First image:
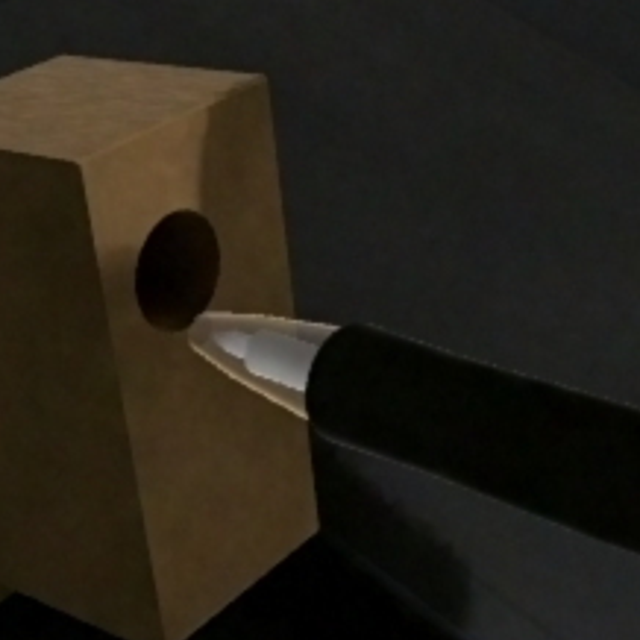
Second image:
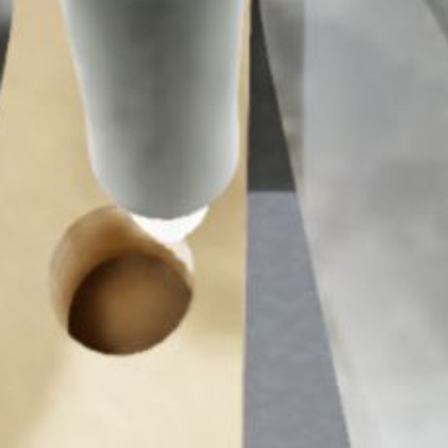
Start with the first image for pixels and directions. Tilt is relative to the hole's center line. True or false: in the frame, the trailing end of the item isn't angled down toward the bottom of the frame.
False

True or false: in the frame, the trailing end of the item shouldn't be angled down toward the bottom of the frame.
True

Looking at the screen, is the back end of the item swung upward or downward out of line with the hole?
downward

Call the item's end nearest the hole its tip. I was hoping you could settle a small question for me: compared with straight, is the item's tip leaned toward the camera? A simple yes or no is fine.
Yes

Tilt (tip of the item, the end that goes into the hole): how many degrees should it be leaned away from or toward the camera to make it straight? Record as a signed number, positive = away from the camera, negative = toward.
2°

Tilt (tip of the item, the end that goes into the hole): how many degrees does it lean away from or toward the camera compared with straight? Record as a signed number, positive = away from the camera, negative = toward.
-2°

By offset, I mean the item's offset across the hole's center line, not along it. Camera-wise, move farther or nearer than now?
Farther

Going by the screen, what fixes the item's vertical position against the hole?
Bring it higher
